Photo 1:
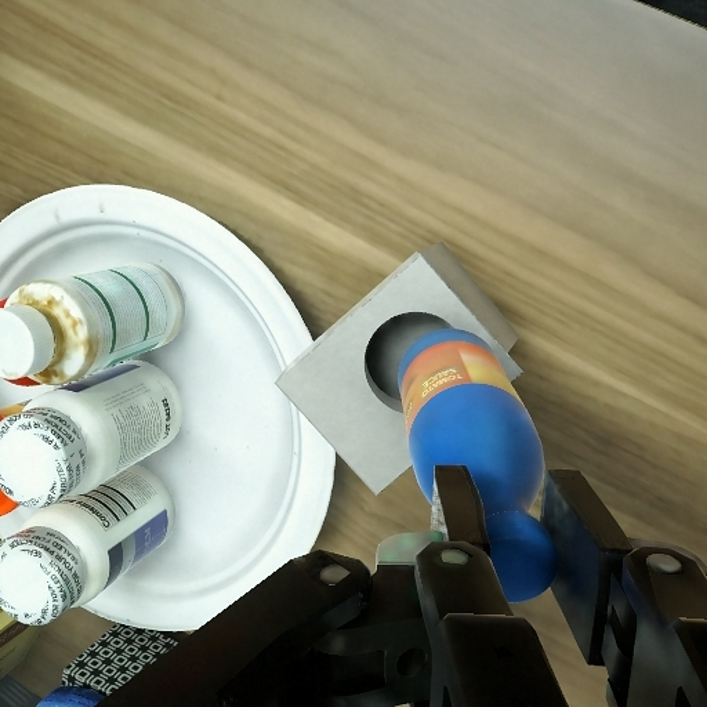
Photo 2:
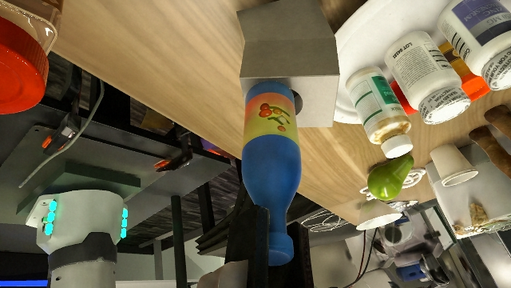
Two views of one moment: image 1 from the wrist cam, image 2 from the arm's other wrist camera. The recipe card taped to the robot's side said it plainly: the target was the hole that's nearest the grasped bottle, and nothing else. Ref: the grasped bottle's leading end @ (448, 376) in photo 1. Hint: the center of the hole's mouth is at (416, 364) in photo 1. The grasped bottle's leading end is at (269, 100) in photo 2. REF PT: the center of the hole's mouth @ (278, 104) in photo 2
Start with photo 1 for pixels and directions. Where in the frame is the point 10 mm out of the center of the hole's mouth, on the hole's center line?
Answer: (417, 369)
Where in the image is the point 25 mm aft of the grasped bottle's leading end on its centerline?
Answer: (459, 405)
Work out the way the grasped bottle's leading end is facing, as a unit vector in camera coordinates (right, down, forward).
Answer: [-0.01, -0.31, 0.95]
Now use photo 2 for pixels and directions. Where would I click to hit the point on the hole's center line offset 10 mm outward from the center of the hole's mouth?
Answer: (278, 115)
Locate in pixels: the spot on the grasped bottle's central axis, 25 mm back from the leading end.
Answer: (270, 125)
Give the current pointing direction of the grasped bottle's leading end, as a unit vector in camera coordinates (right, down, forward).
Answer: [0.02, -0.70, 0.71]
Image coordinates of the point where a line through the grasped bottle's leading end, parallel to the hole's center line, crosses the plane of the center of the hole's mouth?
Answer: (269, 95)
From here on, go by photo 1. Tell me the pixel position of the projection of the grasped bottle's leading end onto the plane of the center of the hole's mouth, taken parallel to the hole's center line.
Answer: (447, 374)
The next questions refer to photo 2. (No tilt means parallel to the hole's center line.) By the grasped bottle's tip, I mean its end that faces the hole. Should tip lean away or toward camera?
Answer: toward
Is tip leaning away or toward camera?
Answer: away
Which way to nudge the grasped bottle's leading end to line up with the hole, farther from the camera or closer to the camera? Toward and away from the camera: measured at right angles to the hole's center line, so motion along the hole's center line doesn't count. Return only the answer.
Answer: Farther
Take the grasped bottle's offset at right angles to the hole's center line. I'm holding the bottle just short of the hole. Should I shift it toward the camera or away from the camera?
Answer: I should shift it away from the camera.
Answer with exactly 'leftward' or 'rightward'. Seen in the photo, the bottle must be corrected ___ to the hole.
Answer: rightward
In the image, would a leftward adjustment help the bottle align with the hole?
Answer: No
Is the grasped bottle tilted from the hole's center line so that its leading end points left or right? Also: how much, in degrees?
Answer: 4 degrees left
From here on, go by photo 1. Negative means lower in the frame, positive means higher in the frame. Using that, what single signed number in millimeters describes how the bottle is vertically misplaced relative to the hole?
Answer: -3 mm
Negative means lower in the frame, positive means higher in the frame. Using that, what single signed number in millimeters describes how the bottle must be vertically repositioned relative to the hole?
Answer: +3 mm
